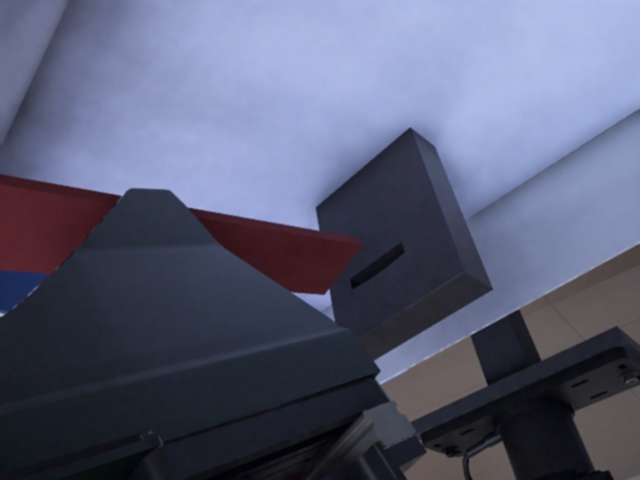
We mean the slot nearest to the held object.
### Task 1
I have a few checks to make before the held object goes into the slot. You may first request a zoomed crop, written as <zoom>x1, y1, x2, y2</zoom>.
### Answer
<zoom>190, 80, 460, 350</zoom>
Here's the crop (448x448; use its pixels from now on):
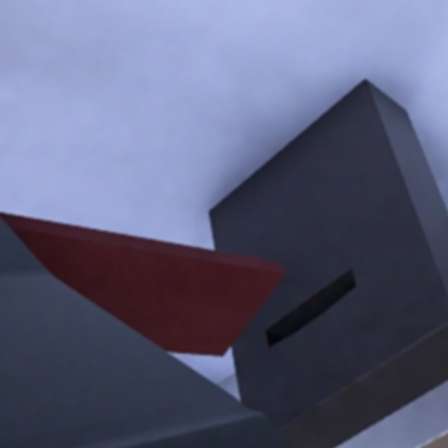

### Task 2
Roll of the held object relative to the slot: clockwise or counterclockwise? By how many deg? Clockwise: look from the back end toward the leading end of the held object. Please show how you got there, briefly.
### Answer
Across its leading end, its midline runs from [220, 350] to [282, 267]
Matched to the slot, that would run from [216, 342] to [287, 276]
So it's rolled about 10° counterclockwise
Final answer: Counterclockwise, 10°

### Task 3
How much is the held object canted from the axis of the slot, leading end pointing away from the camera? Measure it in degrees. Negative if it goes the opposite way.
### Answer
5

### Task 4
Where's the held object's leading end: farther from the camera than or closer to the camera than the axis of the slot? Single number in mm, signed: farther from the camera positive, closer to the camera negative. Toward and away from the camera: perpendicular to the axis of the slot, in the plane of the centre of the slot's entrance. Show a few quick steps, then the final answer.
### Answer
Leading end at [250, 310], slot at [309, 310]
Gap along the axis ≈ 21.7 mm
Pushed straight in, it lands at [313, 342]
Its miss has a component of 18.2 px closer to the camera
Scale that way ≈ 2.78 px/mm
Offset = 18.2 / 2.78 = 6.5 mm
Final answer: -6.5

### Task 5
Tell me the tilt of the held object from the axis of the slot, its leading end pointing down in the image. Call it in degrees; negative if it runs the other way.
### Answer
-15

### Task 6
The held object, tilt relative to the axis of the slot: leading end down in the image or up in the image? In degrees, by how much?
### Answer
Up, 15°
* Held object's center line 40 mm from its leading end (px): [100, 293]
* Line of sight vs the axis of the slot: 48°
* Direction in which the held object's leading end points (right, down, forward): [0.77, 0.12, 0.62]
